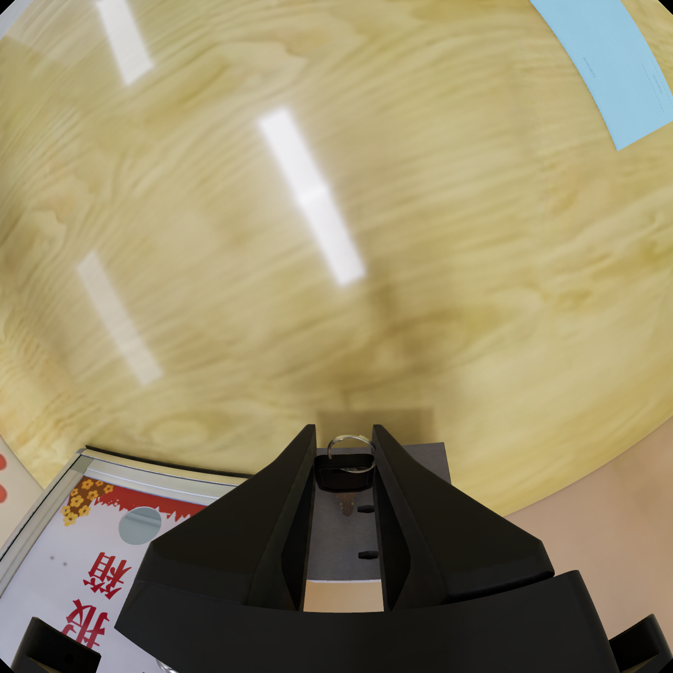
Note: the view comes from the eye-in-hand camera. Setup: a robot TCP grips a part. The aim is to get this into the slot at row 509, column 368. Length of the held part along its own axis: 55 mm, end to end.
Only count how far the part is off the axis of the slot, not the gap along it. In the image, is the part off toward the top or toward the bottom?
Bottom
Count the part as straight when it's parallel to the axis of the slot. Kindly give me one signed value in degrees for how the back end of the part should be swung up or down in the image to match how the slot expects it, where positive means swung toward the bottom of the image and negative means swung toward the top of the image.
+12°
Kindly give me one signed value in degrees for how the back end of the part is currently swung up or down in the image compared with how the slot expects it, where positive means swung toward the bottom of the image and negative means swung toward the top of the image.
-12°
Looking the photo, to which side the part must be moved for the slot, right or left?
Right
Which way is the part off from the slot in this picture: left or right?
left
